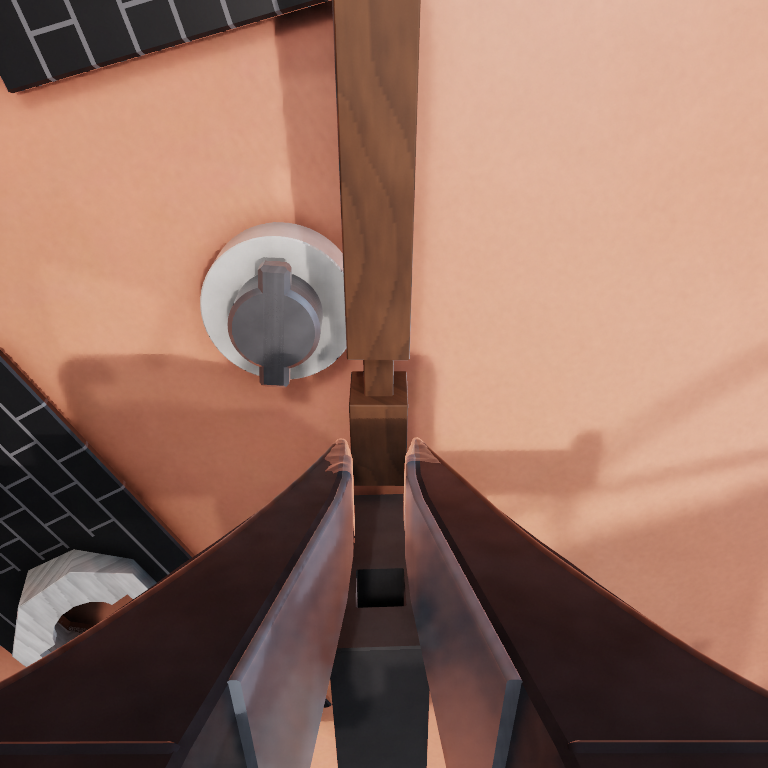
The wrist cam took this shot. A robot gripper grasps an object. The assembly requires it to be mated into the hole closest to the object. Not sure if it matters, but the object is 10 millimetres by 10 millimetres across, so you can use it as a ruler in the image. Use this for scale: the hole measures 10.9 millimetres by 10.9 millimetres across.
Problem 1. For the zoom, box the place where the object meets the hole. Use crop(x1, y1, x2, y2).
crop(160, 250, 630, 720)
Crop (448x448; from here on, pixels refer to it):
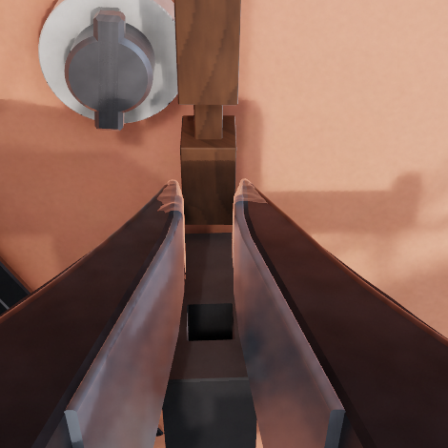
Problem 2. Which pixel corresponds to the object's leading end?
(208, 207)
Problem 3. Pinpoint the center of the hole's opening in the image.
(210, 321)
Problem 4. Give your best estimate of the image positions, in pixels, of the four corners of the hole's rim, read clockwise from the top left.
(186, 304), (232, 303), (235, 339), (186, 341)
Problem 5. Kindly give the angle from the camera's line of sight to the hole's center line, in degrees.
42.4°
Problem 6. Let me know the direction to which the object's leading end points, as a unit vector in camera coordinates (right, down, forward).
[0.00, 0.79, 0.61]
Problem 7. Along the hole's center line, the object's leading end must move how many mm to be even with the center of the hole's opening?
34.3 mm
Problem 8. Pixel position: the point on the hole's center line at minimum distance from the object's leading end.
(207, 202)
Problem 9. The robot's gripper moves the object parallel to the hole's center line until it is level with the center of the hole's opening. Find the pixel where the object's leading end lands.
(211, 326)
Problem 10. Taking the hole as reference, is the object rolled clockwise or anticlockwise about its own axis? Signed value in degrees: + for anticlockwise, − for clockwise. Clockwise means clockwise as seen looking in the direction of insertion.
-1.9
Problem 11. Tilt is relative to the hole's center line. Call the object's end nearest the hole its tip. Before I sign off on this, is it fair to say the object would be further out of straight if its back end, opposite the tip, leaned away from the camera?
No
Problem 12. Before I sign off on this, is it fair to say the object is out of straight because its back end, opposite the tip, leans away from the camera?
No
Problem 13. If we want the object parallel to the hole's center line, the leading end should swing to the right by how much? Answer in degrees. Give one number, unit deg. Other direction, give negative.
0.6
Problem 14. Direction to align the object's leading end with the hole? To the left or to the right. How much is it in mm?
left, 0.2 mm
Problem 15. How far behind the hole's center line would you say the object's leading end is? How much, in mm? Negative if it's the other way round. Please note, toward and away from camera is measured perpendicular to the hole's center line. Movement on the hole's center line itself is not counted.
-1.6
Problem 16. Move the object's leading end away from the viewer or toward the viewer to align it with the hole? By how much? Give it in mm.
away, 1.6 mm
